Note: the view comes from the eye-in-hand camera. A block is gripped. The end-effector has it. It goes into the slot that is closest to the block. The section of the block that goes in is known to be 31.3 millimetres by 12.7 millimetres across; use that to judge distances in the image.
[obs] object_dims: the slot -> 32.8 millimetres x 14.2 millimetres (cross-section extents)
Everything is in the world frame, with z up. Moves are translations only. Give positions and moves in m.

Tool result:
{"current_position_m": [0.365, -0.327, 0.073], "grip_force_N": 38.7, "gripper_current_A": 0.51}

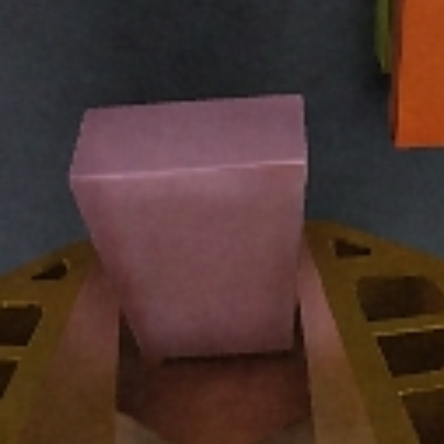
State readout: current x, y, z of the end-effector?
[0.365, -0.327, 0.073]
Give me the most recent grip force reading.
38.7 N
